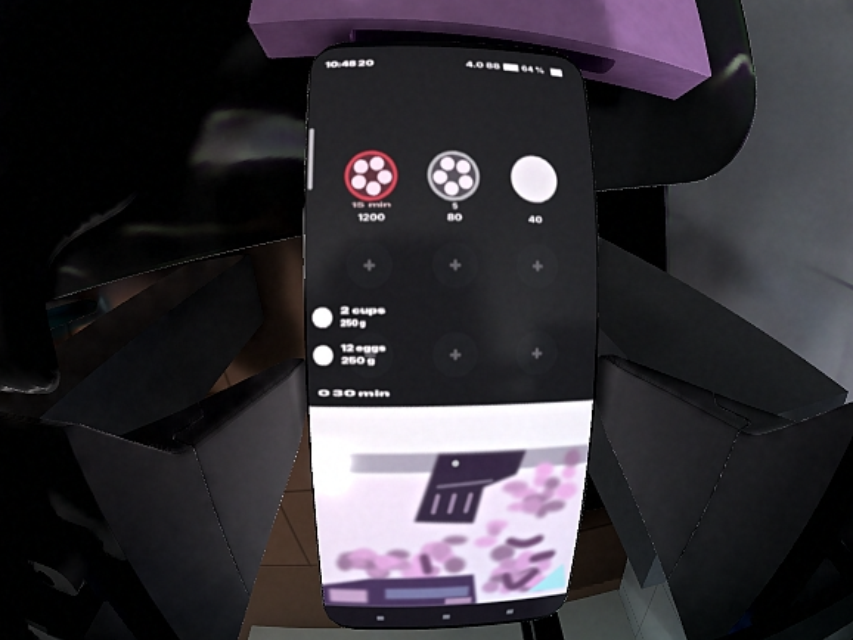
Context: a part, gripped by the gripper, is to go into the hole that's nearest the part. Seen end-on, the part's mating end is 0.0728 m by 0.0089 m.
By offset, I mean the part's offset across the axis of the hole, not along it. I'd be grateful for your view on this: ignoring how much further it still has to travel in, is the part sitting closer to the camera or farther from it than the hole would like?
closer
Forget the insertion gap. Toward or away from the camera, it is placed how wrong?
Too much toward the camera
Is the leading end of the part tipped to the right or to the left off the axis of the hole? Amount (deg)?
3° left
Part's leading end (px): (449, 46)
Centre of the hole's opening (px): (487, 46)
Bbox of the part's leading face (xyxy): [325, 39, 568, 63]
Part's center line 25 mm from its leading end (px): (452, 129)
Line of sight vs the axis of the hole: 58°
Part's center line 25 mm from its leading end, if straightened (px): (447, 129)
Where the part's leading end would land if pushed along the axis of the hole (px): (449, 39)
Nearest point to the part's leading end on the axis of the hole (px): (487, 53)
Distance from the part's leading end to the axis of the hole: 10.7 mm
